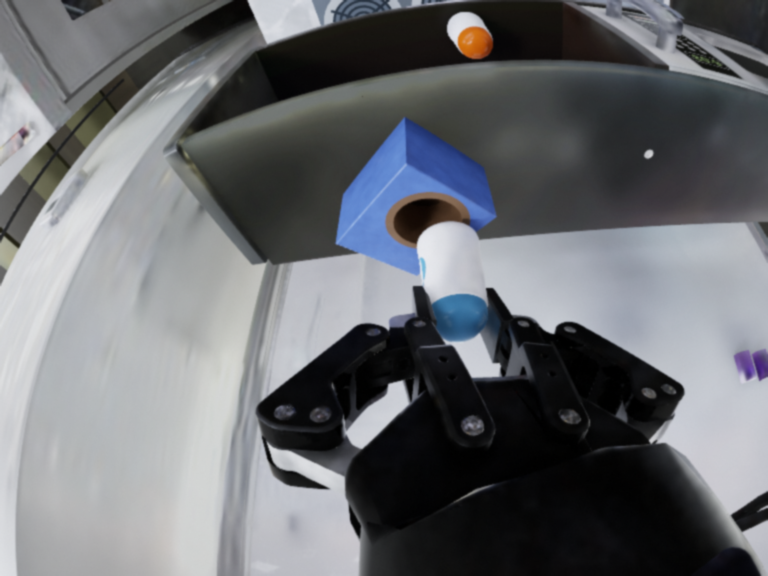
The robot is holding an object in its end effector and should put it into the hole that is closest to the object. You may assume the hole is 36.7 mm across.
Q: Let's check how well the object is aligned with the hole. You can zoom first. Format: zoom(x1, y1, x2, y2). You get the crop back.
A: zoom(360, 150, 580, 370)
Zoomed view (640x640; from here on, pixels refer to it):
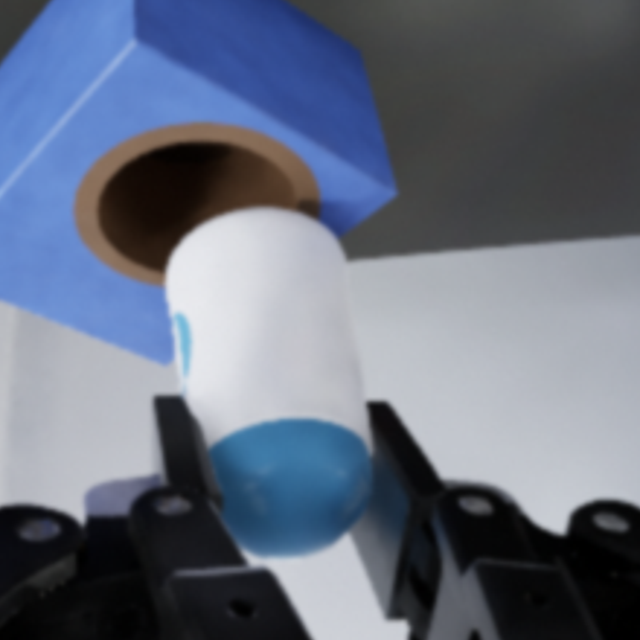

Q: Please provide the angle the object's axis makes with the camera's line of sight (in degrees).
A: 46°

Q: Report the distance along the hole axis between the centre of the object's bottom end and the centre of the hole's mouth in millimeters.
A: 3.6 mm

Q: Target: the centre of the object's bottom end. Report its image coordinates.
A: [254, 267]

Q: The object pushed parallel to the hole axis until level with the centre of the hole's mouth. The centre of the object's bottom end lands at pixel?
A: [253, 252]

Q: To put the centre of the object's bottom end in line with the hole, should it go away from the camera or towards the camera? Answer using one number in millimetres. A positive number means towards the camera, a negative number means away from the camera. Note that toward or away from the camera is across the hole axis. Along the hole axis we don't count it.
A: 12.4

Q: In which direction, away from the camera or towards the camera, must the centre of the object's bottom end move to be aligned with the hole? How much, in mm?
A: Towards, 12.4 mm

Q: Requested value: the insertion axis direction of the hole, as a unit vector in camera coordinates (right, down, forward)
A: [0.03, -0.85, 0.52]

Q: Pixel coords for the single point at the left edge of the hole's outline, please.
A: [98, 222]

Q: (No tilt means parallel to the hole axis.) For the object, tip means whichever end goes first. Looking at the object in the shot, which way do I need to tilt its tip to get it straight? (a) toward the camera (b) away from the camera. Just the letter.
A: a

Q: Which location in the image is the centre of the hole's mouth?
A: [197, 213]

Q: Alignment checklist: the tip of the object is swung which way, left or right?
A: left

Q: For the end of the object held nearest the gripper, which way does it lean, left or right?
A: right

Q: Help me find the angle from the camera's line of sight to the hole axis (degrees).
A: 48°
